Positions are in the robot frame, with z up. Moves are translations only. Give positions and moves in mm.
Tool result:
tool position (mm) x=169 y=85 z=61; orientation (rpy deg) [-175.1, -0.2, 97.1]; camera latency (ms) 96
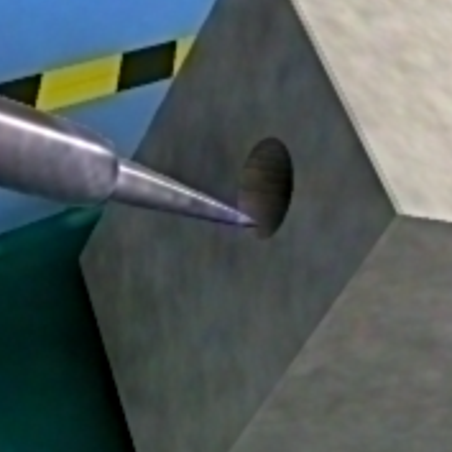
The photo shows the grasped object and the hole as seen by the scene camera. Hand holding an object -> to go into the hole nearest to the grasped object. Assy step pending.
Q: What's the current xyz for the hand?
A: x=169 y=85 z=61
